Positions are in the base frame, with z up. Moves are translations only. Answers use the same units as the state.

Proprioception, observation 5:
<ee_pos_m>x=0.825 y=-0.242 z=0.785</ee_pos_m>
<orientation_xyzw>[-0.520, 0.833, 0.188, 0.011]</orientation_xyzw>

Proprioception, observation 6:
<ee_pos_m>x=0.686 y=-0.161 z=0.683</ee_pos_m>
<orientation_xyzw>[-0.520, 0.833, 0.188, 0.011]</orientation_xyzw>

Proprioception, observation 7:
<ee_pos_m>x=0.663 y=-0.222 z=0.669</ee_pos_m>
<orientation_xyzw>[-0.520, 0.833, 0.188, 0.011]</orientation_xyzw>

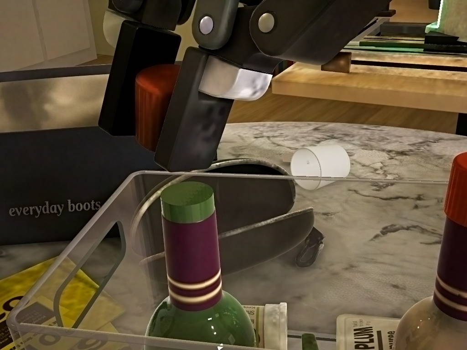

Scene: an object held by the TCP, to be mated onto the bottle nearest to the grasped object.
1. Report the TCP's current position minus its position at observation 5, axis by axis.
x=-0.162 y=0.020 z=-0.116
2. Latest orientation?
[-0.520, 0.833, 0.188, 0.011]
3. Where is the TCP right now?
x=0.663 y=-0.222 z=0.669
